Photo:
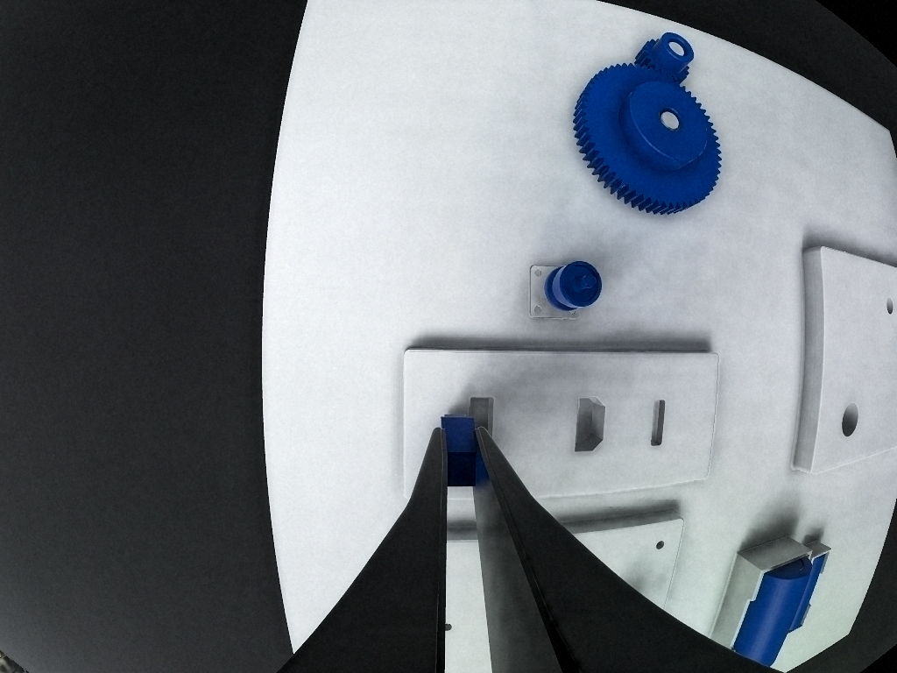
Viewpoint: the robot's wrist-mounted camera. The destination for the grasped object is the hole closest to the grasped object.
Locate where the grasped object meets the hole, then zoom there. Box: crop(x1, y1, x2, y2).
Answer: crop(380, 370, 510, 500)
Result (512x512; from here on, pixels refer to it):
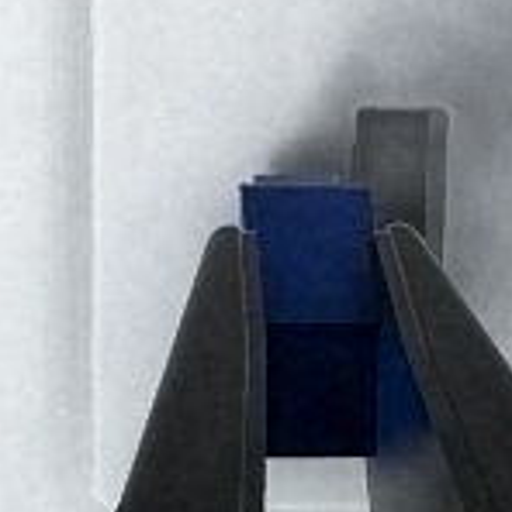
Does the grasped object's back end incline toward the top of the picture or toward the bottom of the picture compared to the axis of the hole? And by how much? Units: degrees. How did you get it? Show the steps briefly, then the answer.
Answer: Leading end at (291, 283)
20 mm back along its center line: (310, 362)
If it were straight, that would be at (309, 357)
The difference has a component of 5.4 px toward the bottom of the picture
At about 13.74 px/mm, that's 5.4 / 13.74 = 0.4 mm
Its back end leans asin(0.4 / 20) = 1° that way, so its leading end points toward the top of the picture
Answer: down, 1°
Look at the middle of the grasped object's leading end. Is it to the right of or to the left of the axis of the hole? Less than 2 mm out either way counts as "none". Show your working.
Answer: Leading end at (291, 283), hole at (398, 225)
Gap along the axis ≈ 1.6 mm
Pushed straight in, it lands at (290, 278)
Its miss has a component of 107.4 px to the left
Scale that way ≈ 12.36 px/mm
Offset = 107.4 / 12.36 = 8.7 mm
Answer: left
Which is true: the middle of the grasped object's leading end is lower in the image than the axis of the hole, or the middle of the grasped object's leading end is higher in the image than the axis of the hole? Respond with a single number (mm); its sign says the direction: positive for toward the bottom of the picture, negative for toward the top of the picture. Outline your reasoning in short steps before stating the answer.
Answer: Leading end at (291, 283), hole at (398, 225)
Gap along the axis ≈ 1.6 mm
Pushed straight in, it lands at (290, 278)
Its miss has a component of 50.4 px toward the bottom of the picture
Scale that way ≈ 11.86 px/mm
Offset = 50.4 / 11.86 = 4.2 mm
Answer: +4.2
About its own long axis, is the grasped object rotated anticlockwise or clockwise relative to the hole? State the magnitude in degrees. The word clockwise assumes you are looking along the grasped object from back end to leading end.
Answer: 0°
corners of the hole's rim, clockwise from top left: (354, 107), (448, 107), (440, 339), (348, 340)
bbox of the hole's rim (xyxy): [348, 107, 448, 340]
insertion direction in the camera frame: [-0.05, -0.01, 1.00]
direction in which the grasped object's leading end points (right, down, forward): [-0.05, -0.03, 1.00]
